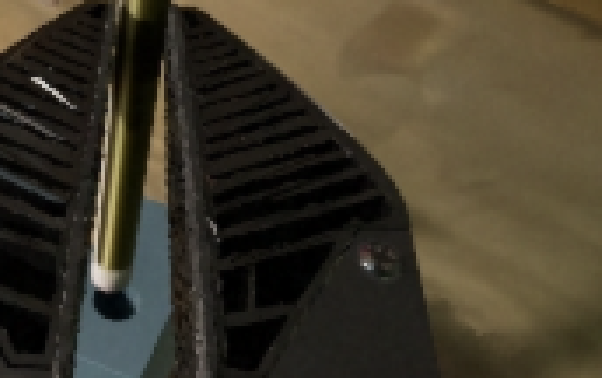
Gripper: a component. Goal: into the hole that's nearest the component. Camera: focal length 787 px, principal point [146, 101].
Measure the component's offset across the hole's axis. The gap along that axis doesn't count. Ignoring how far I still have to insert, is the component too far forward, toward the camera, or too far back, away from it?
It's too far forward.

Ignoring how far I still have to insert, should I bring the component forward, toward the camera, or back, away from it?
I should bring it back.

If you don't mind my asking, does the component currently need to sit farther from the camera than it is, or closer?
farther

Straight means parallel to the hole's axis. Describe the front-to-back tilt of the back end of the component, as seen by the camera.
Leaning away from the camera

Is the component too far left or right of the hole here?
left
